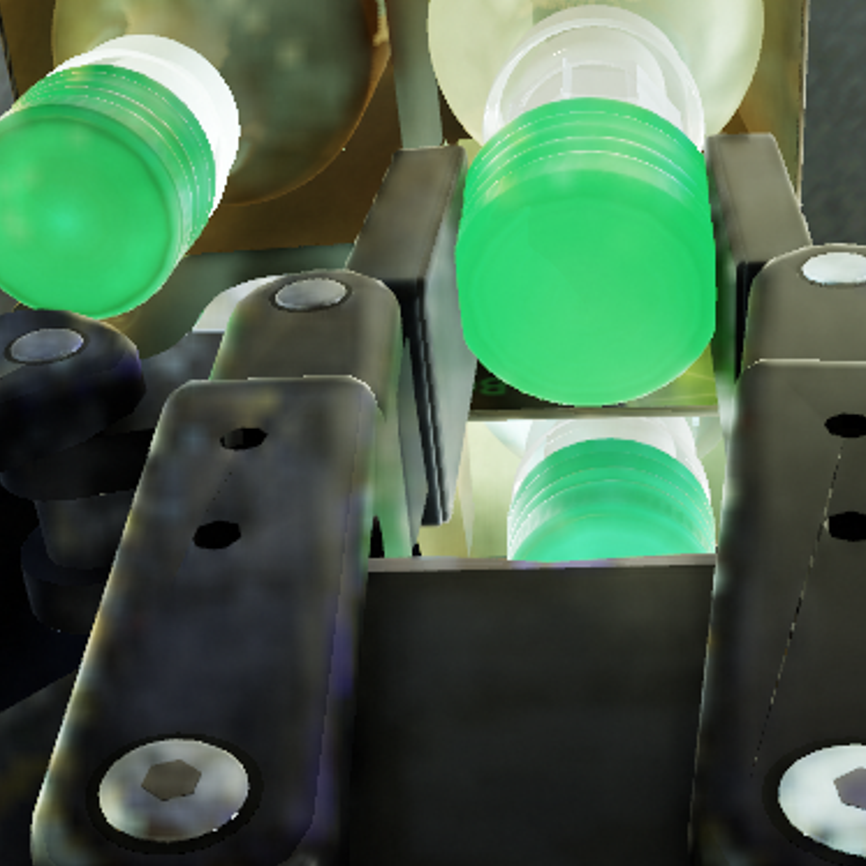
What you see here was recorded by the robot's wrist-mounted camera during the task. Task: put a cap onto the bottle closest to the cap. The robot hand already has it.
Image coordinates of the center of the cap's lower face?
(589, 206)

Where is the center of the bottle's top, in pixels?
(591, 182)

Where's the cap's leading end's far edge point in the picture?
(588, 312)

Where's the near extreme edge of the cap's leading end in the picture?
(590, 90)

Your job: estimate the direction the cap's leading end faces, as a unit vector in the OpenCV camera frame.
[0.11, -0.52, 0.85]

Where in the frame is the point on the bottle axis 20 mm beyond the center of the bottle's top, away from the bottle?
(591, 255)

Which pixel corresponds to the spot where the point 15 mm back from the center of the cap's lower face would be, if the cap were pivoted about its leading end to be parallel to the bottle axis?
(588, 264)

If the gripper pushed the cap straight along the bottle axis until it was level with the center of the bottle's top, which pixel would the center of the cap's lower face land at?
(589, 180)

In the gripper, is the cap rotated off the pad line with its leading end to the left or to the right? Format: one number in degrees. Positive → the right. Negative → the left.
1

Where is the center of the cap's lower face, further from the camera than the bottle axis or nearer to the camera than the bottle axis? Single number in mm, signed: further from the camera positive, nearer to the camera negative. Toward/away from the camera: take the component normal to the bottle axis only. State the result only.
-0.2

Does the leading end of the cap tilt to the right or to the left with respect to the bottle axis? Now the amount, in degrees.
Right, 1 degree

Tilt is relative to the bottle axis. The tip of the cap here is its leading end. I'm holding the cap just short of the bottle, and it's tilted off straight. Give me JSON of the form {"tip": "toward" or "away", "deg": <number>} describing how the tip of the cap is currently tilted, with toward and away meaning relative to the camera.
{"tip": "toward", "deg": 8}

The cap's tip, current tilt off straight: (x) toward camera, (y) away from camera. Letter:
x
